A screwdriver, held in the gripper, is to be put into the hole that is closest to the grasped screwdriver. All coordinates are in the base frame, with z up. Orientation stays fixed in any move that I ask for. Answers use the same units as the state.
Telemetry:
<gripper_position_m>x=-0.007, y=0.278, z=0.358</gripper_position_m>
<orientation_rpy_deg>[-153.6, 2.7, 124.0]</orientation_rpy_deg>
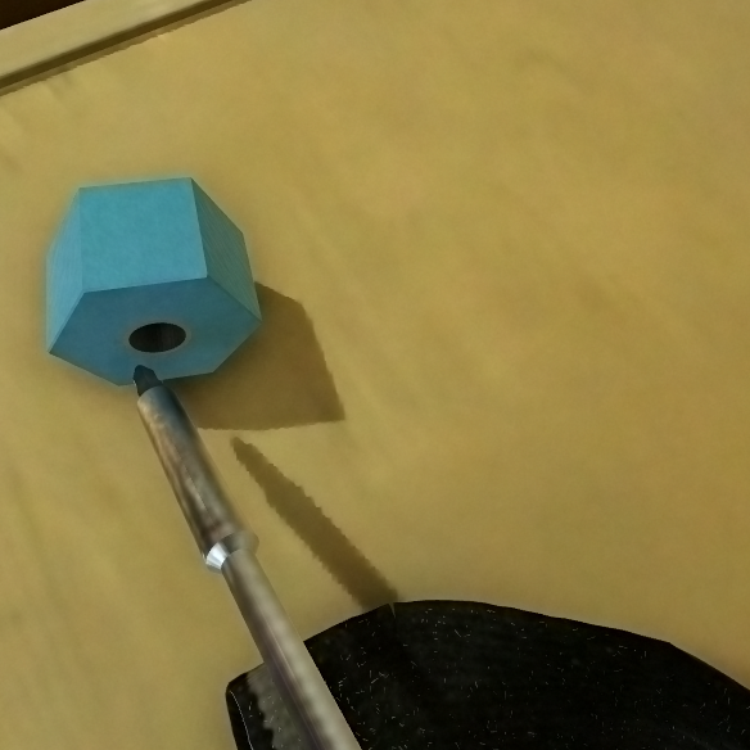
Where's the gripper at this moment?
x=-0.007, y=0.278, z=0.358
